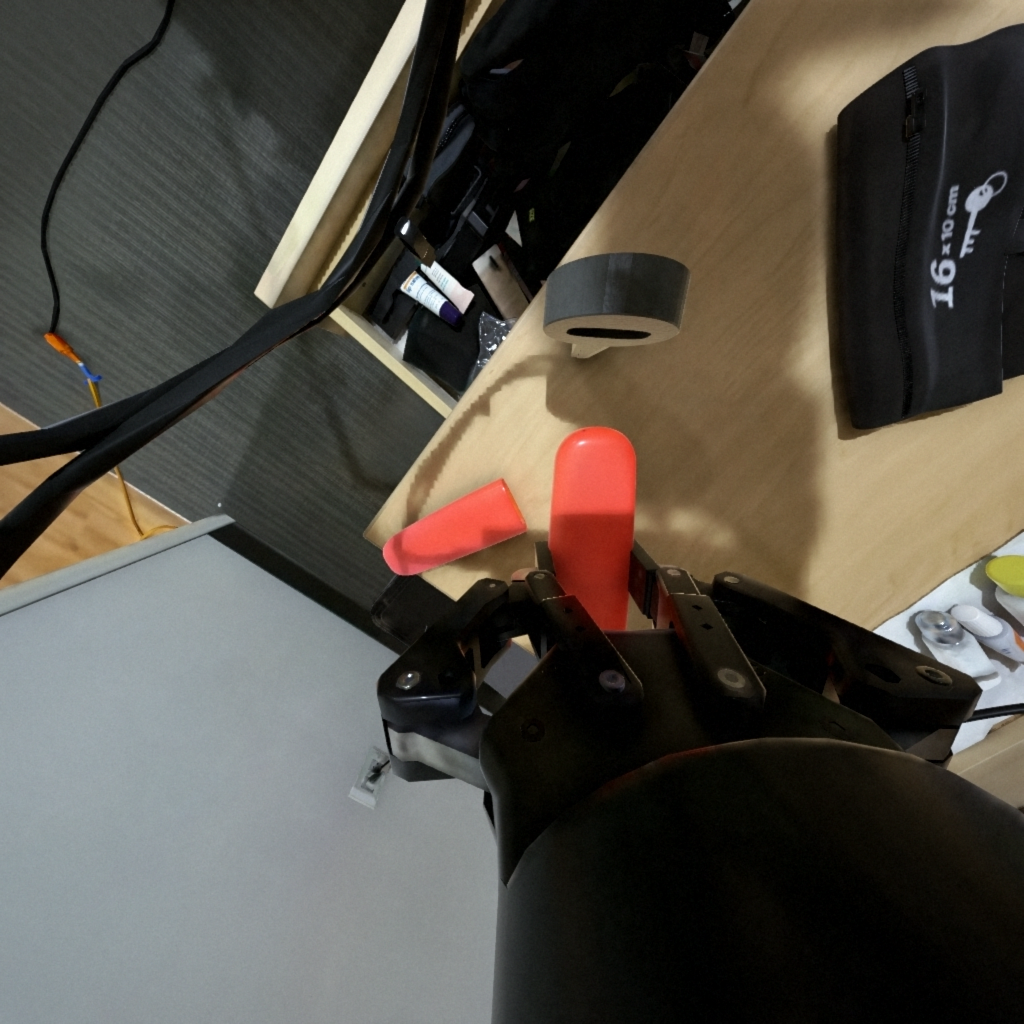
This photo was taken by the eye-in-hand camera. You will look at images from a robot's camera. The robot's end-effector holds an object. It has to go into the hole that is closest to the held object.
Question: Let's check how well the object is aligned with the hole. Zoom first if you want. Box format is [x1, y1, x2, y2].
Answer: [420, 150, 820, 550]
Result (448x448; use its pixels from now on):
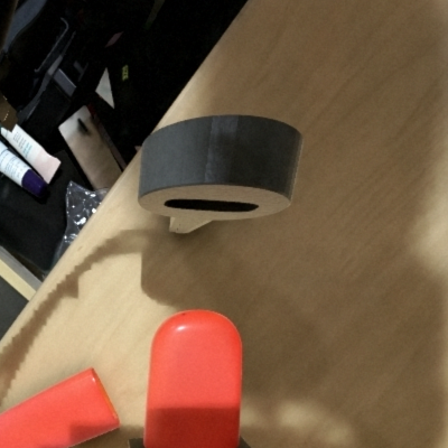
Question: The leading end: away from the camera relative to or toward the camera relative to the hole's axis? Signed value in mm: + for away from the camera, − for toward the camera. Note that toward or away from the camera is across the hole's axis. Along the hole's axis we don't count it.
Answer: -12.4
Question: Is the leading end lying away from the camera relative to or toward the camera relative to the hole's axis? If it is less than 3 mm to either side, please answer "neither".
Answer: toward
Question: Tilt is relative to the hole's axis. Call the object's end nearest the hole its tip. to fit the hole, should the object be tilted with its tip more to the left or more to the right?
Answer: right
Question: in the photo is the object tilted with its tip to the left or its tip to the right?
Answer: left
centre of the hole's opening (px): (210, 205)
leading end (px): (197, 310)
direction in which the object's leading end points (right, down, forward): [-0.01, -0.96, -0.29]
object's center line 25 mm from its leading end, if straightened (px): (188, 371)
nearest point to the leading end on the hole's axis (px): (195, 308)
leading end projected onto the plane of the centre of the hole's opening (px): (212, 197)
